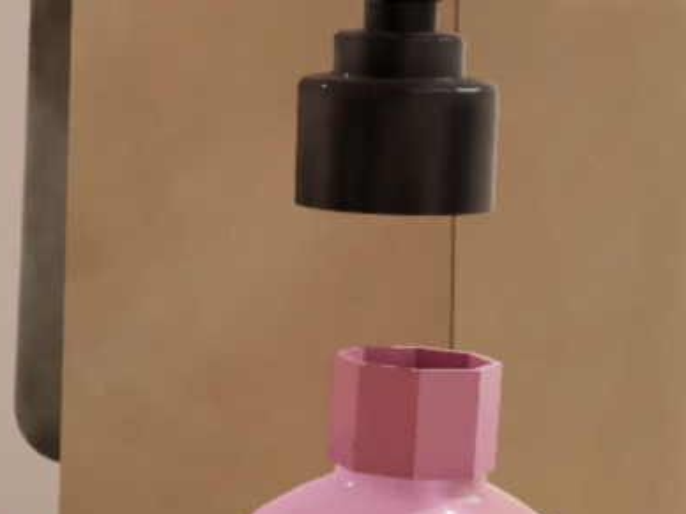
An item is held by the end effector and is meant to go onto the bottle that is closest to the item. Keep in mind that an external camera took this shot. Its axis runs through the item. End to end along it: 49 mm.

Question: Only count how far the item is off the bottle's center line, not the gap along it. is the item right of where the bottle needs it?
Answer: no
